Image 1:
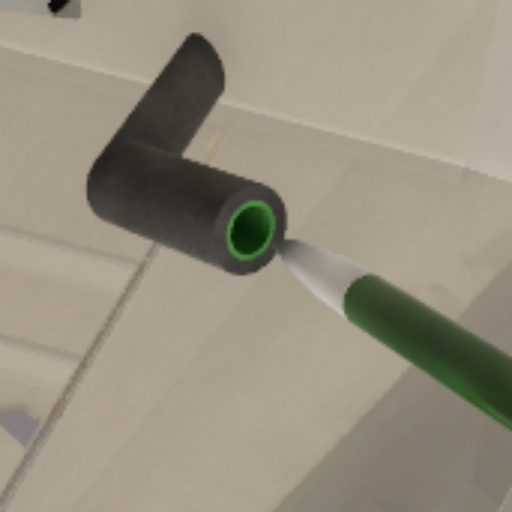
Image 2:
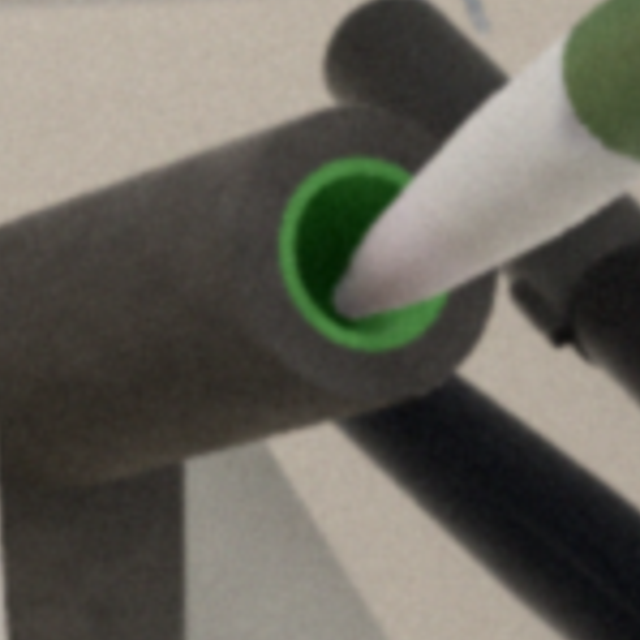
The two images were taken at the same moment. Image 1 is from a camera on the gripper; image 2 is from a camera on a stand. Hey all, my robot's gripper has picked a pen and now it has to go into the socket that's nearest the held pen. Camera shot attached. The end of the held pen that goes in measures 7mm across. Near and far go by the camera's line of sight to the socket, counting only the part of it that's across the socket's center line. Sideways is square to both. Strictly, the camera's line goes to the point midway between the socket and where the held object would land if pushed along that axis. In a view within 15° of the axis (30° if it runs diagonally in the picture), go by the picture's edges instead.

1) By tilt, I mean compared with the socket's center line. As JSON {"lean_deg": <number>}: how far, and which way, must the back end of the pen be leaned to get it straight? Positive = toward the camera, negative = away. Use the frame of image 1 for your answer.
{"lean_deg": -11}

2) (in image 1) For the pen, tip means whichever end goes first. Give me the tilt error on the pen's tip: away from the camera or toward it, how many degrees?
Away from the camera, 11°
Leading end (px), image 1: (275, 241)

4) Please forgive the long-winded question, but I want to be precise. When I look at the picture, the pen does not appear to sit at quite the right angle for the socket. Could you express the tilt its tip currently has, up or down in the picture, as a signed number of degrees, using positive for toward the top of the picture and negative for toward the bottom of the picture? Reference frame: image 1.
+6°

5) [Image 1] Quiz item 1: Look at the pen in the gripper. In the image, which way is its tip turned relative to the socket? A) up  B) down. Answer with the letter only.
A

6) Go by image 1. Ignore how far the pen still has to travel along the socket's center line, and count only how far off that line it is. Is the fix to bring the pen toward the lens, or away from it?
Toward the lens, 4.5 mm.

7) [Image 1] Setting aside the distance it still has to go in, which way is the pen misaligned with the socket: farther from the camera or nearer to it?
Farther
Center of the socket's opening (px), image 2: (366, 253)
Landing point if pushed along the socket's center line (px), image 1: (267, 238)
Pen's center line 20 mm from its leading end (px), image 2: (520, 171)
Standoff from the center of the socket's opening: 2.3 mm
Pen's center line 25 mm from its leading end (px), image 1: (344, 285)
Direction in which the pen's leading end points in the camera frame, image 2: [-0.38, 0.38, 0.84]
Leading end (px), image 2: (341, 307)
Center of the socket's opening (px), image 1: (251, 230)
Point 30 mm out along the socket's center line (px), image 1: (366, 273)
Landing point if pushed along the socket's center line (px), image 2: (321, 313)

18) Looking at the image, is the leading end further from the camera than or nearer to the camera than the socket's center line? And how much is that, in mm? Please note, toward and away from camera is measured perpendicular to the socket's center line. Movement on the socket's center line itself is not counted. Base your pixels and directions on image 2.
3.8 mm nearer

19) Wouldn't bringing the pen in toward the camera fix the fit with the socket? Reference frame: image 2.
No

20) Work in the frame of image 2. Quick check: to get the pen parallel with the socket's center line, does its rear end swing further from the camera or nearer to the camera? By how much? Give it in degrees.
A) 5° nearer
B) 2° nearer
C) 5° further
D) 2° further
A

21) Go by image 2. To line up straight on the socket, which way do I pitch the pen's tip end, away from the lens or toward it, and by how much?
Away from the lens, 5°
